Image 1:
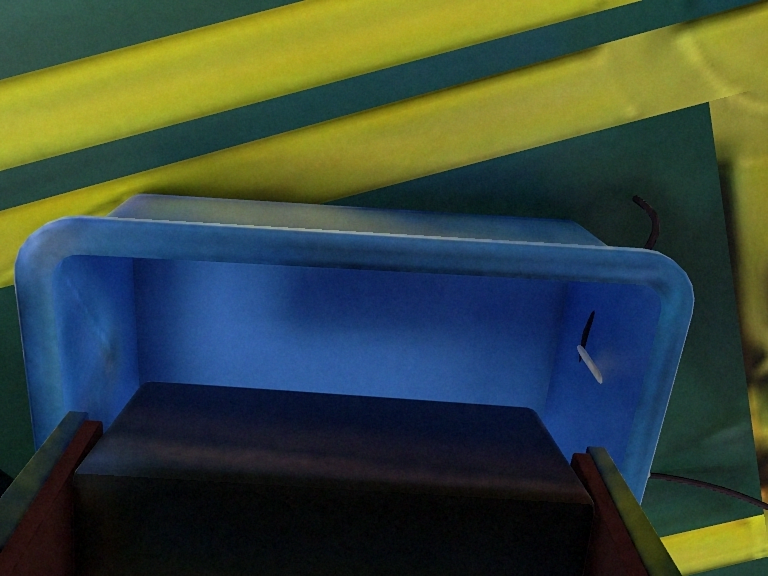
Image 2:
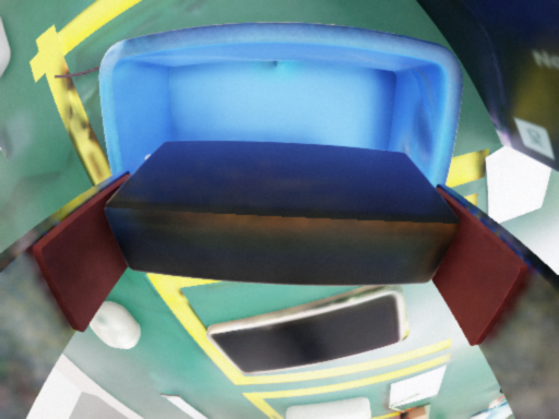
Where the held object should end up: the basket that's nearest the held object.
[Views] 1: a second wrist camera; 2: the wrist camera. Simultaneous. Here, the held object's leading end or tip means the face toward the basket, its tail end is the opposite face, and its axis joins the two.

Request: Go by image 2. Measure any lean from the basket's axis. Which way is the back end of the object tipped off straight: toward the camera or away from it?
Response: The back end is tipped away from the camera.
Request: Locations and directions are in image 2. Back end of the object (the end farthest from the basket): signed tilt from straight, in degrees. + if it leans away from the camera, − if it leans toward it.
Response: 8.4°
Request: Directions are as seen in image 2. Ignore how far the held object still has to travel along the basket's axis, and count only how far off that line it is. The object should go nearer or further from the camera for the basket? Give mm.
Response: Nearer, 2.9 mm.
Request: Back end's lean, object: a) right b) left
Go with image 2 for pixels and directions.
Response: a
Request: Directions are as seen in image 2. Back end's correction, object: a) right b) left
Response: b
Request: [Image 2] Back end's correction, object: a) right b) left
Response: b
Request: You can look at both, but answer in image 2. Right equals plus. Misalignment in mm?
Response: 5.1 mm
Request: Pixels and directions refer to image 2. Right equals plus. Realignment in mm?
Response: -5.1 mm
